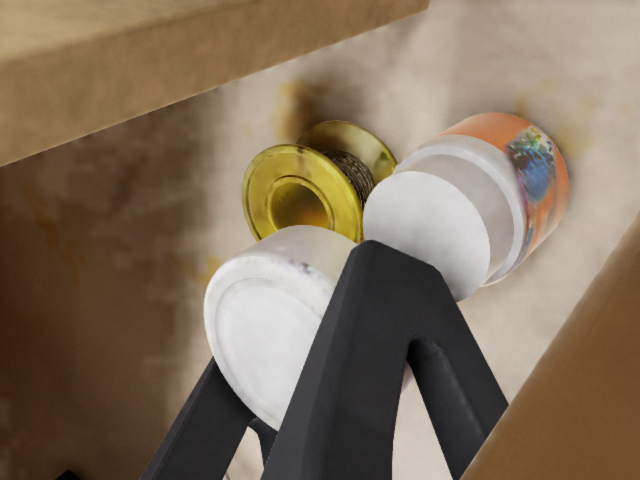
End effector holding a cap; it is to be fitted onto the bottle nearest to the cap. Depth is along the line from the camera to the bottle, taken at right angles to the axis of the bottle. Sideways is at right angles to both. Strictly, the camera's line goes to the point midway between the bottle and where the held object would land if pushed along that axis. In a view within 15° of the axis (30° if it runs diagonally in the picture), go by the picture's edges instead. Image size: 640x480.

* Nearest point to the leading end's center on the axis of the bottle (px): (361, 293)
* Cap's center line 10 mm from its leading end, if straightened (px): (293, 349)
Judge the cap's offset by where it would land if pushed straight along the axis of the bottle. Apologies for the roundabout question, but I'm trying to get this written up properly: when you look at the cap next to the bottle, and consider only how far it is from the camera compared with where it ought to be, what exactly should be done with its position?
Move it closer to the camera
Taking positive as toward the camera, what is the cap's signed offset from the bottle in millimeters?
-8.5 mm
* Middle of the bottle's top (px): (423, 239)
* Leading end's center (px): (329, 318)
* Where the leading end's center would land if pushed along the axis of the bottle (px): (393, 263)
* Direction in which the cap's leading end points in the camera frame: [0.55, -0.39, 0.73]
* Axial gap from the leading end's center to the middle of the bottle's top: 21.0 mm
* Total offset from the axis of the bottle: 8.5 mm
